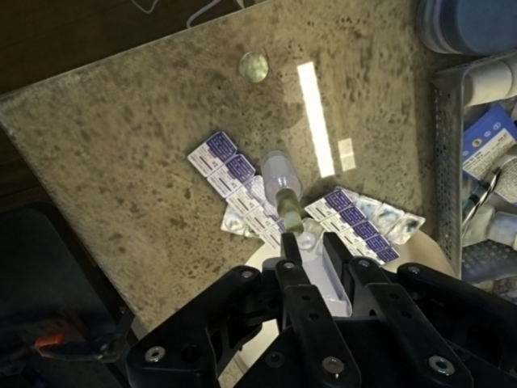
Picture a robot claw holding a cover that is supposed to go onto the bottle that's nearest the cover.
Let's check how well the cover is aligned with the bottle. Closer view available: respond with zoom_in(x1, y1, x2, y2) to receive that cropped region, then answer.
zoom_in(230, 180, 360, 310)
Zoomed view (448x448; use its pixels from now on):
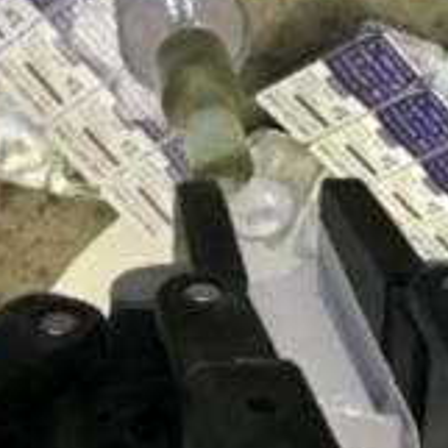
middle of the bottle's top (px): (223, 173)
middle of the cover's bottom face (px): (258, 230)
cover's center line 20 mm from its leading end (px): (283, 297)
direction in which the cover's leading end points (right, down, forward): [-0.04, -0.35, 0.94]
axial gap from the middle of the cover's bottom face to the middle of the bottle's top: 17.4 mm
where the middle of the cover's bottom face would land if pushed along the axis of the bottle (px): (242, 176)
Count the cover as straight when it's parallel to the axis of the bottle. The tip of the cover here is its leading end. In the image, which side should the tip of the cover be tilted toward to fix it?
Right
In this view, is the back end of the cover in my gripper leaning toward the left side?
No
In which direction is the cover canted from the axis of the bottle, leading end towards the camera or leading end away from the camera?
away
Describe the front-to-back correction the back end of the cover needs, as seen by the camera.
Leaning away from the camera
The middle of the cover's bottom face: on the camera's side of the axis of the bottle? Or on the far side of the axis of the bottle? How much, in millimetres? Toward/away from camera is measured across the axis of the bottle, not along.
1.8 mm to the far side
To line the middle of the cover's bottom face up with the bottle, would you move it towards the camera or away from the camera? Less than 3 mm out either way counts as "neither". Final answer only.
neither
